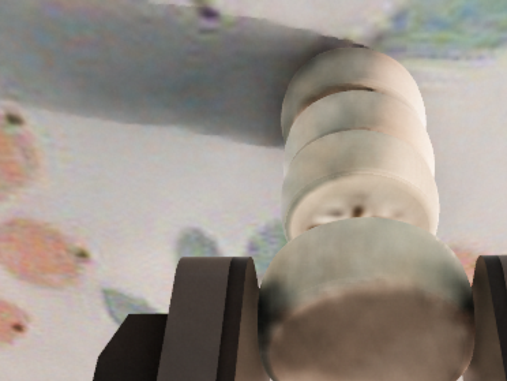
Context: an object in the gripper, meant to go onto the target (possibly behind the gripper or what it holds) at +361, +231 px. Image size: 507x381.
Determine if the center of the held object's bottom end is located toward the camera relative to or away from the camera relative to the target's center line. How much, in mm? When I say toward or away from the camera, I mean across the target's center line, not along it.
Toward, 15.7 mm

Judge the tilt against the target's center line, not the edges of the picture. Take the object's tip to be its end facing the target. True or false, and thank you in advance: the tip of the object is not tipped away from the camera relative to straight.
False
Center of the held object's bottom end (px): [365, 289]
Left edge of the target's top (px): [282, 233]
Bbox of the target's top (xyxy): [283, 172, 437, 281]
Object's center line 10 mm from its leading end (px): [368, 356]
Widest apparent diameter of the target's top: 155 px
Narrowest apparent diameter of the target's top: 108 px
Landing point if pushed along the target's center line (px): [360, 151]
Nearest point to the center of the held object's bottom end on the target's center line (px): [365, 363]
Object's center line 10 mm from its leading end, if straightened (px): [367, 360]
